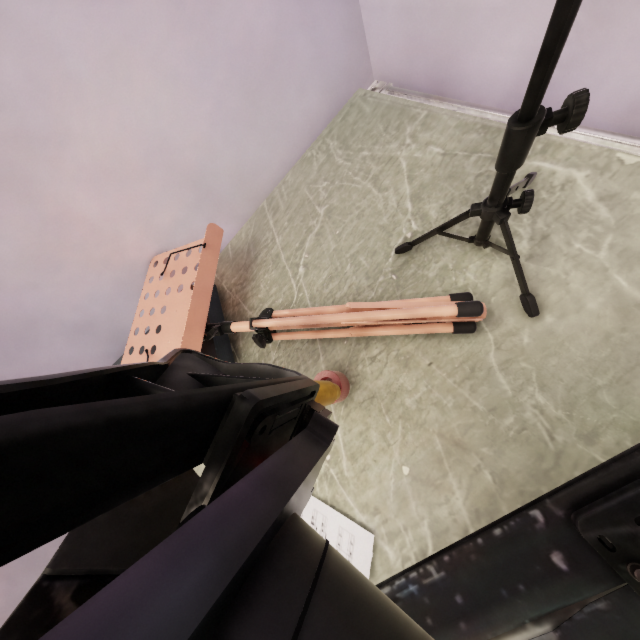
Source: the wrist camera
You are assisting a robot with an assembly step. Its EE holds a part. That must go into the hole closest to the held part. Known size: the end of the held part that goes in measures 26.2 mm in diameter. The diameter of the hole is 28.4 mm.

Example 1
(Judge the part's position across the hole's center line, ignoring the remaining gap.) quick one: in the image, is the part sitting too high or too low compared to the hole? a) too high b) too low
b
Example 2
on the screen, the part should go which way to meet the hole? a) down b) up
b
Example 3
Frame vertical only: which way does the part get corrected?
Toward the top
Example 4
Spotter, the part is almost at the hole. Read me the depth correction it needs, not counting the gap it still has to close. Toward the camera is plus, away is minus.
-11 mm
